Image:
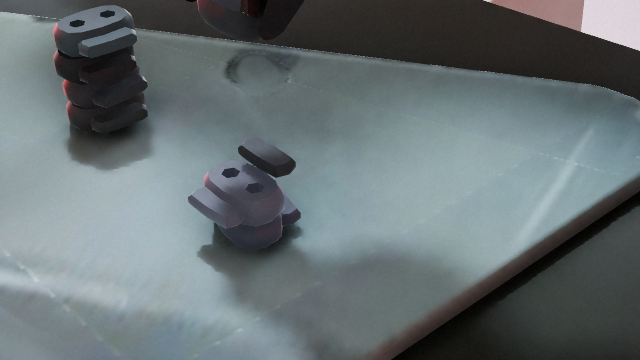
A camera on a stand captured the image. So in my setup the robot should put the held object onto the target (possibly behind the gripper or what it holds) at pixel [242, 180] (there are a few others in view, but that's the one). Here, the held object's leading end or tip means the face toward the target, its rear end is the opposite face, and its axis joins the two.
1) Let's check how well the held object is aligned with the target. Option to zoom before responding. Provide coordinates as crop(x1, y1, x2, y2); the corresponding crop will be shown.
crop(80, 0, 400, 320)
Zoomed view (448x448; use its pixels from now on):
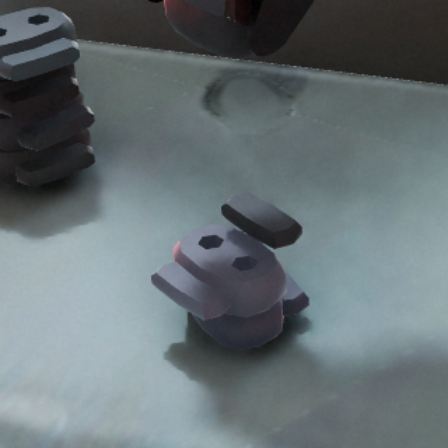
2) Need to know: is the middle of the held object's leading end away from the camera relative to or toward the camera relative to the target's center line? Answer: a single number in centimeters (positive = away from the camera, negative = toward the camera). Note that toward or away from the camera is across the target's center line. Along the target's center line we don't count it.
1.27
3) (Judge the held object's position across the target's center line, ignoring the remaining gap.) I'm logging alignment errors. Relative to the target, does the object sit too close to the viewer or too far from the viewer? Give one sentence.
It sits too far from the viewer.
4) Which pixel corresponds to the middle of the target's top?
[227, 252]
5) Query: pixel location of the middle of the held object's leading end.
[223, 32]
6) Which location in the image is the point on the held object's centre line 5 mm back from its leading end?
[221, 4]
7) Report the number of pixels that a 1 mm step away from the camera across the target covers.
3.3
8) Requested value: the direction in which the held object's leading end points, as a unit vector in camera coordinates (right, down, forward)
[0.03, 0.81, 0.58]
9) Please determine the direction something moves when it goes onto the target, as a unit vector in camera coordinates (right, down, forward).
[0.03, 0.82, 0.57]
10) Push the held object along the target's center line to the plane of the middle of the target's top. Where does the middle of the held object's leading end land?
[238, 210]
